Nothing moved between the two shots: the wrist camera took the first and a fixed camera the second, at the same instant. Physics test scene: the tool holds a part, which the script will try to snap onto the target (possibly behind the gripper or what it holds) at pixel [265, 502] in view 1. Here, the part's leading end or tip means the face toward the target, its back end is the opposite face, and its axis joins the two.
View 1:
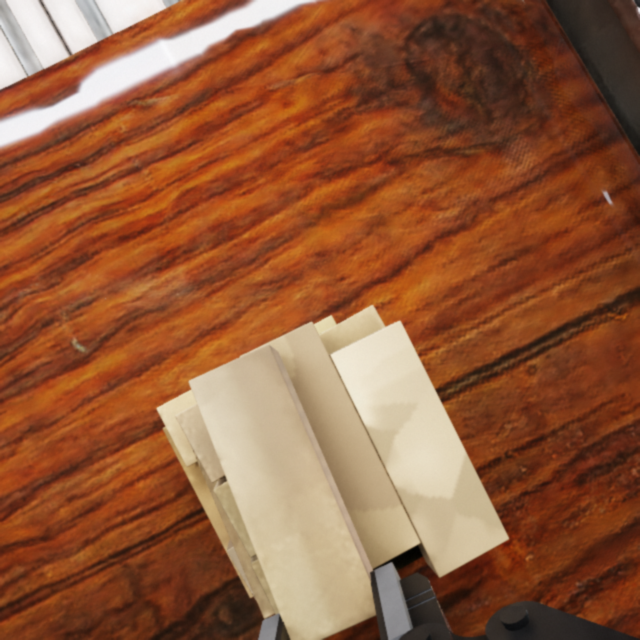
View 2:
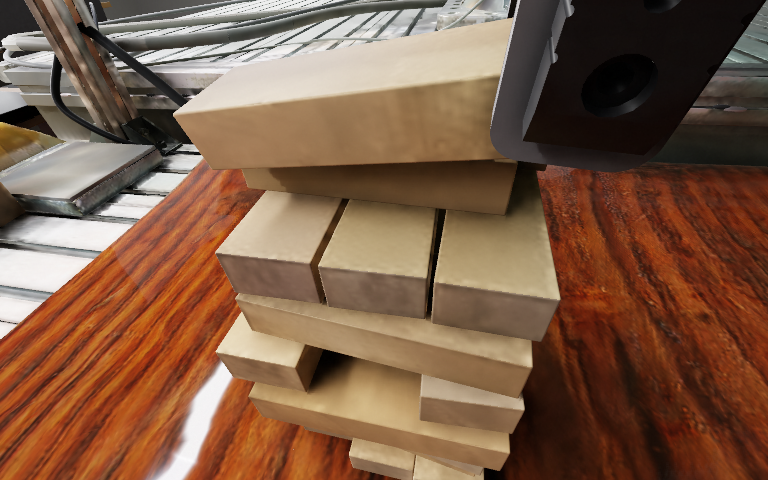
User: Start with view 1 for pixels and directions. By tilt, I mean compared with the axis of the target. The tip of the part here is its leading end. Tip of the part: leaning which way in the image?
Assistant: Right

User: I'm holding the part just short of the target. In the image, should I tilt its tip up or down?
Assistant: Up

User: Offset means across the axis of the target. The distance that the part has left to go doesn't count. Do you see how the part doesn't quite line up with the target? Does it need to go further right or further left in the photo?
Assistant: It needs to go further left.

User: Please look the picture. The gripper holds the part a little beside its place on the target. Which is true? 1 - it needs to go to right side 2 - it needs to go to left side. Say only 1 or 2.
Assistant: 2

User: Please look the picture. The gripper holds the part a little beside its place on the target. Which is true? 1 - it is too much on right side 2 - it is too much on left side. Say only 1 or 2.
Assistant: 1

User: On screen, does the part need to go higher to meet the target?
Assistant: No

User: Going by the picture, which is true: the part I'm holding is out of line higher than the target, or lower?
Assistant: higher
